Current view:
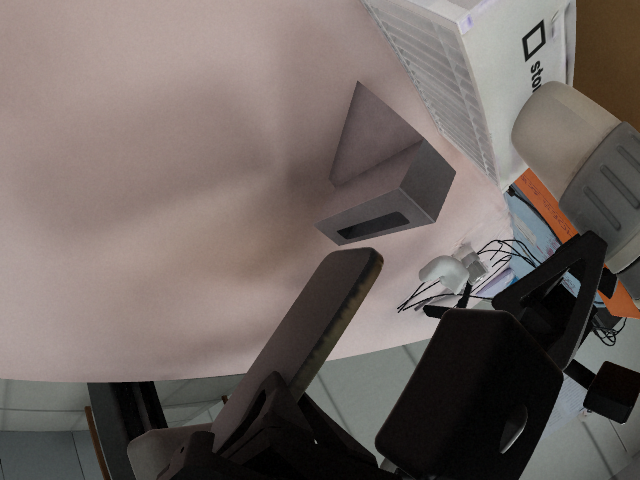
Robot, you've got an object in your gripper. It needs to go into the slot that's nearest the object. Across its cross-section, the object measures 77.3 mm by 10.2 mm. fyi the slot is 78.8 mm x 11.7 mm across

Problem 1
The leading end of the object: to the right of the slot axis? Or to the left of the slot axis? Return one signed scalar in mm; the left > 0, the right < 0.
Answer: -0.5

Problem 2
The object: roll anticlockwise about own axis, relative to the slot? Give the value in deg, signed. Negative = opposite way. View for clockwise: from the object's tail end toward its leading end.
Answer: 2

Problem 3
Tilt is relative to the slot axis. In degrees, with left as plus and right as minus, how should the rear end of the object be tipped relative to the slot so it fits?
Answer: -2°

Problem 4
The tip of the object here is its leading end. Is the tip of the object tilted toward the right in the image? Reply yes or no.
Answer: yes

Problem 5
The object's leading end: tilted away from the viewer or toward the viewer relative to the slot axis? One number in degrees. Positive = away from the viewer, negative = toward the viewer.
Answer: -5

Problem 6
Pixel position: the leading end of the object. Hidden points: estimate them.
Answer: (355, 251)

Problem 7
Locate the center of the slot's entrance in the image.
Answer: (368, 227)

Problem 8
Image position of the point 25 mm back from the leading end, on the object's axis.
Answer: (335, 283)

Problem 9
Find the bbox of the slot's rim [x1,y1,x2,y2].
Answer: [335, 210, 411, 240]

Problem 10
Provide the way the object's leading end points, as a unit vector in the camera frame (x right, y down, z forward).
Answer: [0.54, -0.80, 0.27]

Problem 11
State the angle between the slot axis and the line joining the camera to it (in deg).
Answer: 64

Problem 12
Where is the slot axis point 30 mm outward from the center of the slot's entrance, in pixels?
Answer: (348, 263)

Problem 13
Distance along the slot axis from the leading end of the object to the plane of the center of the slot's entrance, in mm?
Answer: 20.0 mm

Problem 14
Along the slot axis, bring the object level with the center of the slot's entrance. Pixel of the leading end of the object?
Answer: (369, 228)

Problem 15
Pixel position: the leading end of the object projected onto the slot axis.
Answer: (355, 251)
